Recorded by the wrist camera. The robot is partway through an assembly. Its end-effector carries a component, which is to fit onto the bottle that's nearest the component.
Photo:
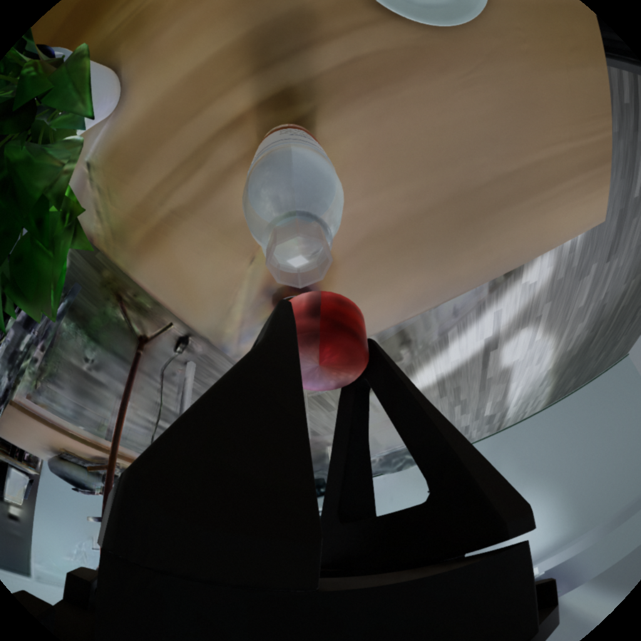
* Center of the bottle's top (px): (299, 262)
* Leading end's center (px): (320, 327)
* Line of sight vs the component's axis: 44°
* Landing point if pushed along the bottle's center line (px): (312, 280)
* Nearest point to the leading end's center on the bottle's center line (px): (304, 308)
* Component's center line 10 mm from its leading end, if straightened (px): (324, 349)
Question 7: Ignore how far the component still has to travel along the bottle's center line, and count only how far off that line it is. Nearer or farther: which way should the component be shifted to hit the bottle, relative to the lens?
Nearer
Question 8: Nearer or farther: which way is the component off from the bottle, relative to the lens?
Farther
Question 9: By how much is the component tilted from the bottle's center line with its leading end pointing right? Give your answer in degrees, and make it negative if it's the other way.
+8
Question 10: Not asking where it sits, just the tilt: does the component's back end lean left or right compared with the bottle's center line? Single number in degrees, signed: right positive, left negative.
-8
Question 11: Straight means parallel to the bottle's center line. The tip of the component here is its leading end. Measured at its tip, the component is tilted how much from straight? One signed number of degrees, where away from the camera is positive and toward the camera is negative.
+5°
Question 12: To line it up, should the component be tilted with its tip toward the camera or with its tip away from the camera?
Tilt it 5° with its tip toward the camera.
